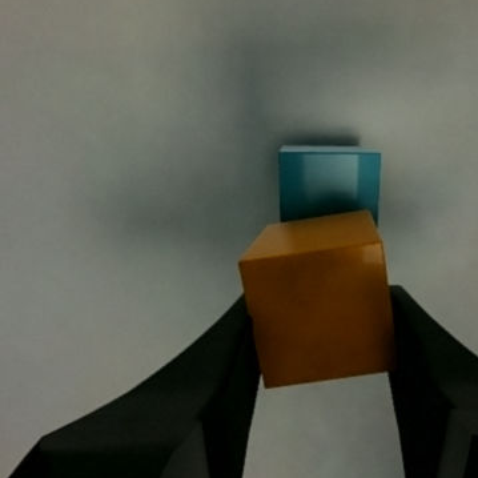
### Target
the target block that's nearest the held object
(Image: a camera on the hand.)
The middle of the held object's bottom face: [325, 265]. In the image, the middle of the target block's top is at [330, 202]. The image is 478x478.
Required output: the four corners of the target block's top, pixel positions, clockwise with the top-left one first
[277, 151], [382, 152], [377, 248], [279, 251]

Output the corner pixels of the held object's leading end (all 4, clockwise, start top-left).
[266, 223], [369, 208], [381, 304], [284, 318]

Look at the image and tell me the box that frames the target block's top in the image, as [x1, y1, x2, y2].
[277, 151, 382, 251]

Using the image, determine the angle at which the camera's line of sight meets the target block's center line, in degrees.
15

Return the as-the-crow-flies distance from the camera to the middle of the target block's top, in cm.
13.4 cm

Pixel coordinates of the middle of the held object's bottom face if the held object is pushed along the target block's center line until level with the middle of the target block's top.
[324, 259]

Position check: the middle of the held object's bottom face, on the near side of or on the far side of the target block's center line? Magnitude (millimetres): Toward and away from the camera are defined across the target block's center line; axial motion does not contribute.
22.3 mm to the far side

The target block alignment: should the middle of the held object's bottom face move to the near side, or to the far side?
Near side

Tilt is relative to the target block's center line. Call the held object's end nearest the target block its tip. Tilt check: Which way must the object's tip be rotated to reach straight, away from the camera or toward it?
The tip must be rotated 4° toward the camera.

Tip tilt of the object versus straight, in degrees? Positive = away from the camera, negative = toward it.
+4°

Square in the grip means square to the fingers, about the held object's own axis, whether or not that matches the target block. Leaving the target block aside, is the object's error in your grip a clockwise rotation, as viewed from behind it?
No

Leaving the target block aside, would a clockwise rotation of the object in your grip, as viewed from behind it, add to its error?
No

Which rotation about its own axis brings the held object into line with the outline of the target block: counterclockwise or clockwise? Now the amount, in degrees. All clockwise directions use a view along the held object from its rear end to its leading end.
9° clockwise

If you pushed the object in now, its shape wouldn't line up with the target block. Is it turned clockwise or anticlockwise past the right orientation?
It's turned anticlockwise past it.
